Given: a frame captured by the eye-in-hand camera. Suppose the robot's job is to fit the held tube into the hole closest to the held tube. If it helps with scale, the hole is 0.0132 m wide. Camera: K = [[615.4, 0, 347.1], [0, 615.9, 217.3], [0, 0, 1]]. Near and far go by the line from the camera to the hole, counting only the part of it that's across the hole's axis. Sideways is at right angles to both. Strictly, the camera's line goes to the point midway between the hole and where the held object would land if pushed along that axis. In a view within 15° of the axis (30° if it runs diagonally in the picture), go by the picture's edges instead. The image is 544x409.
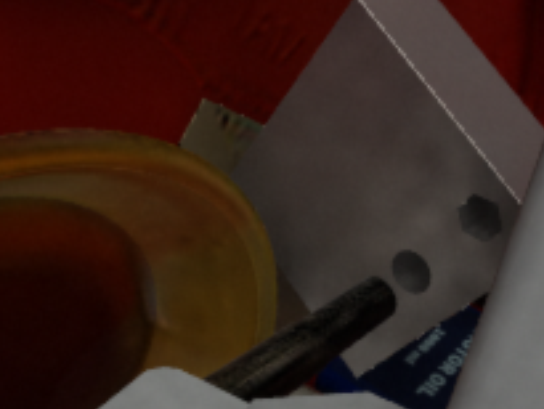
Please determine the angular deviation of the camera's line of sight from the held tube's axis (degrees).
46
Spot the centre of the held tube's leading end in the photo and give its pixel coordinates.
(379, 296)
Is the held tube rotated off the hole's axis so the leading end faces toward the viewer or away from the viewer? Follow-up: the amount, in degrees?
1° toward
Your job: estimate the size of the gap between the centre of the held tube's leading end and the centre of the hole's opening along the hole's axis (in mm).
20
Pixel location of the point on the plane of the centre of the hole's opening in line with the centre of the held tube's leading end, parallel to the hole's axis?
(421, 268)
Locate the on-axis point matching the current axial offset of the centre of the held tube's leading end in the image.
(369, 299)
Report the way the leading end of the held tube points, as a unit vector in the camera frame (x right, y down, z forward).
[0.63, -0.32, 0.71]
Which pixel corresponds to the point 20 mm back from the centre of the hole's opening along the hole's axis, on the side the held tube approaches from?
(368, 300)
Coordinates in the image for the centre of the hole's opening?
(410, 272)
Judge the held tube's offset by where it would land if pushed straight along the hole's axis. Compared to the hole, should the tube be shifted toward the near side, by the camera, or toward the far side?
Toward the far side, 4 mm.
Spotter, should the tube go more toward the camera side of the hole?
No
